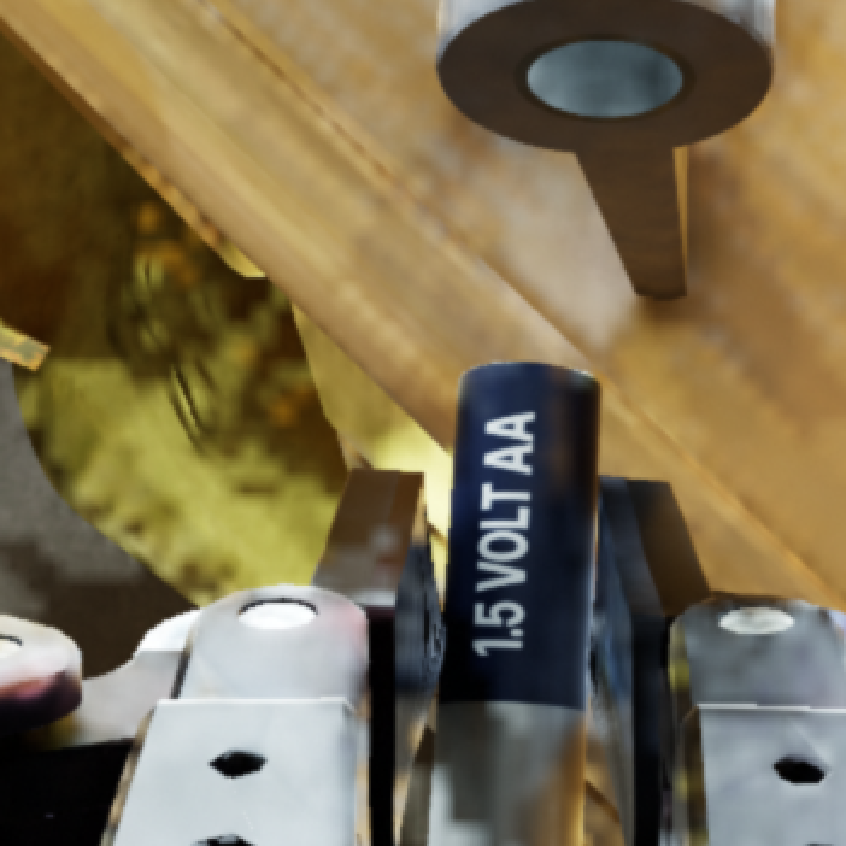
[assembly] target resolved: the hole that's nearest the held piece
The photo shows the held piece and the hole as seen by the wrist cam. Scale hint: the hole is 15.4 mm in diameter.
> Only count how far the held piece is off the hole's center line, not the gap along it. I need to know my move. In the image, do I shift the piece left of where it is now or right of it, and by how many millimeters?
Right of it, 6.6 mm
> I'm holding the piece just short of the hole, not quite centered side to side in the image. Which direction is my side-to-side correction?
Rightward.
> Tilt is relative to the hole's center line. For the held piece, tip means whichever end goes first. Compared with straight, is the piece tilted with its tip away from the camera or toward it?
It's tilted with its tip toward the camera.
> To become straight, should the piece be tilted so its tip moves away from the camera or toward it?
It should be tilted so its tip moves away from the camera.
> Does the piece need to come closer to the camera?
Yes.
